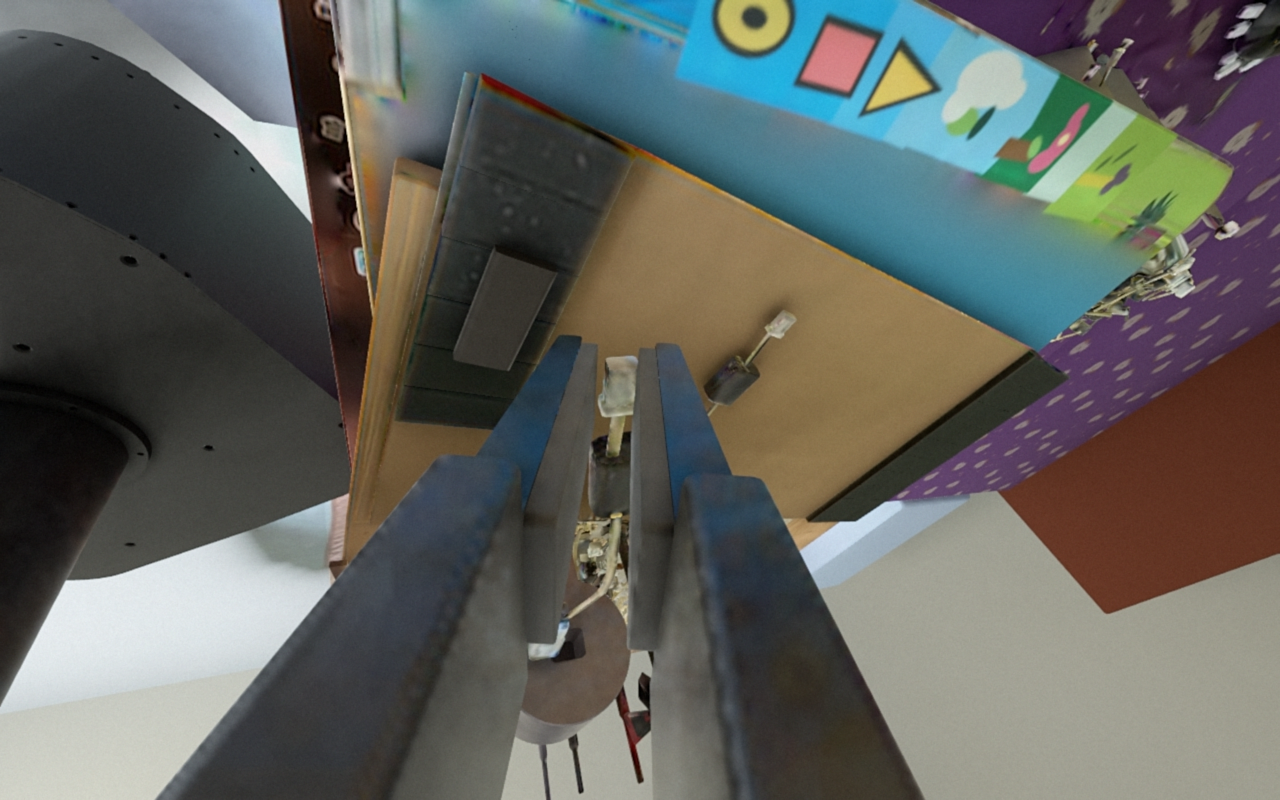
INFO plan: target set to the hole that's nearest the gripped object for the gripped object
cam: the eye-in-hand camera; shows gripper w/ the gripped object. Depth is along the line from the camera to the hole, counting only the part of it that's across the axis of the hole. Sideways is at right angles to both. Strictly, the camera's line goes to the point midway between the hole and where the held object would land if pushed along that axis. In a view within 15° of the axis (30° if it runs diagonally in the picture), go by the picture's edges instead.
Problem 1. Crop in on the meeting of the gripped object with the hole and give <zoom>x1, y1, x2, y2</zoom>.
<zoom>460, 570, 630, 740</zoom>
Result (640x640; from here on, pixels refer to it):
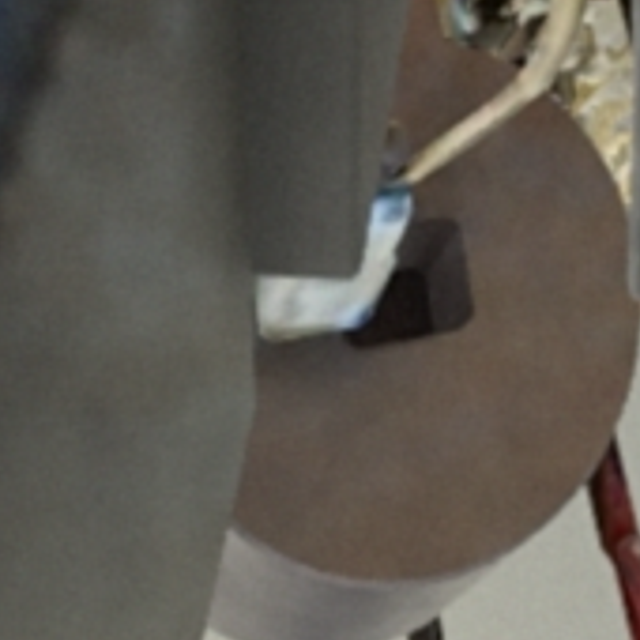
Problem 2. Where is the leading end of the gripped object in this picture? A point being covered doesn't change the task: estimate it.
(311, 290)
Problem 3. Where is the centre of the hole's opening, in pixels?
(403, 280)
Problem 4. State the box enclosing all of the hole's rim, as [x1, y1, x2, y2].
[331, 213, 476, 353]
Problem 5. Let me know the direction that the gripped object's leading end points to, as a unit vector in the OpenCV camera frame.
[-0.27, 0.74, 0.61]
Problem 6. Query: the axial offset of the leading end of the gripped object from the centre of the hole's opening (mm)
0.6
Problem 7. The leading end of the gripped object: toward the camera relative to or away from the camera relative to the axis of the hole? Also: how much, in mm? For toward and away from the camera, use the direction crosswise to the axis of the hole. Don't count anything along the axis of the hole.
6.2 mm toward
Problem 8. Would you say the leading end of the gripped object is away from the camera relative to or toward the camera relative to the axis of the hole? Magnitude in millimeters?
6.2 mm toward
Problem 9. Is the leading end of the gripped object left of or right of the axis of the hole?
left
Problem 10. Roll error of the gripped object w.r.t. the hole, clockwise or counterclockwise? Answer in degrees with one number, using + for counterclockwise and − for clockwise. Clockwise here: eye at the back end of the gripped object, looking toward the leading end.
1
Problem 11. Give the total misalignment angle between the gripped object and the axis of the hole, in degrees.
6
